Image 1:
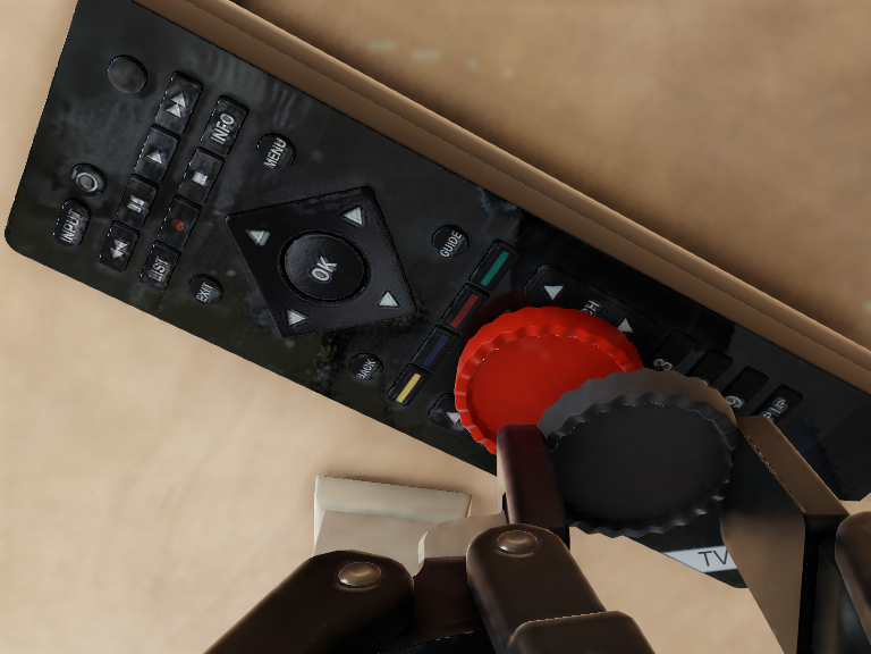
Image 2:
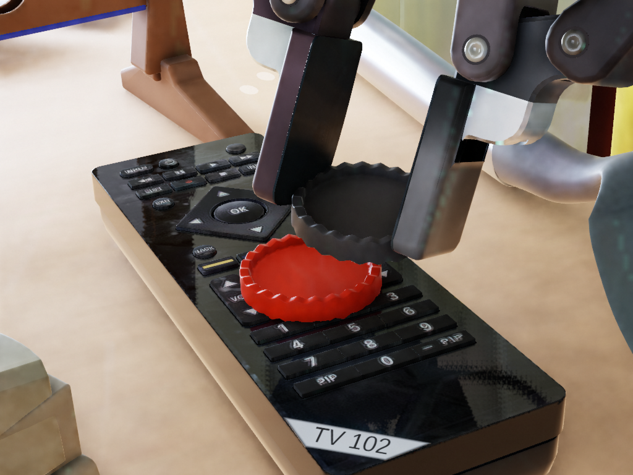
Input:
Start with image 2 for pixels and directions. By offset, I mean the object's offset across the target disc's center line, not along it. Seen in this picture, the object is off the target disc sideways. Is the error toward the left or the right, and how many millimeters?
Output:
Toward the right, 12.8 mm
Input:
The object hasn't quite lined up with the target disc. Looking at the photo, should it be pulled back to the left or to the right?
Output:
It should be pulled back to the left.
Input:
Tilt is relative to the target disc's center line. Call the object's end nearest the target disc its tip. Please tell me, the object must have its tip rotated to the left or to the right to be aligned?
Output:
To the right.
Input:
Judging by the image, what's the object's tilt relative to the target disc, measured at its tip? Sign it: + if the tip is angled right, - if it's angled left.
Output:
-4°
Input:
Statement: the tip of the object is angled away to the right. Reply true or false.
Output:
false
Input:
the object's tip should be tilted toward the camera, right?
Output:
yes
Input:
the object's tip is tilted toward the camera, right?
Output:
no
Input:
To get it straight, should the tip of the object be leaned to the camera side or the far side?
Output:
Lean it 6° to the camera side.
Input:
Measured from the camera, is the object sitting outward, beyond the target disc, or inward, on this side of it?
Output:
Inward
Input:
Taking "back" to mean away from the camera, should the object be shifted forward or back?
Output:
back
